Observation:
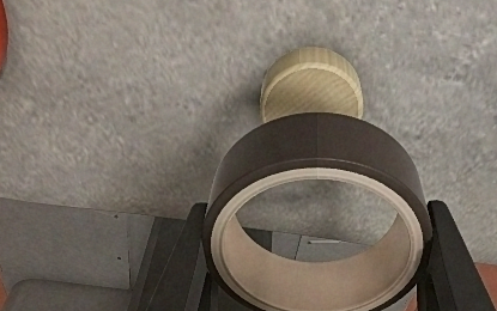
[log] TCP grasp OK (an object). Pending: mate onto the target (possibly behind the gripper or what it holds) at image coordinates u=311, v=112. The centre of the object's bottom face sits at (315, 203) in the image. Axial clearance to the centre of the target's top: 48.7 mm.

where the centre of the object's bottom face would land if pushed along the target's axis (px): (311, 99)
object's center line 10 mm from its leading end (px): (315, 232)
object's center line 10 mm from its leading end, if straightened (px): (316, 233)
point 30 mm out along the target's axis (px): (313, 171)
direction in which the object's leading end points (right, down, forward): [0.04, -0.68, 0.73]
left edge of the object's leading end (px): (213, 206)
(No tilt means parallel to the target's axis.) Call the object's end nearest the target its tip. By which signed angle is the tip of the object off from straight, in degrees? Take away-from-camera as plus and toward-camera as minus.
+2°
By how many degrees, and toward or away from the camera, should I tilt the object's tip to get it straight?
2 degrees, toward the camera.
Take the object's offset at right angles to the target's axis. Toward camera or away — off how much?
4.5 mm toward the camera.
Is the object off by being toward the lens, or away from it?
Toward the lens, 4.5 mm.
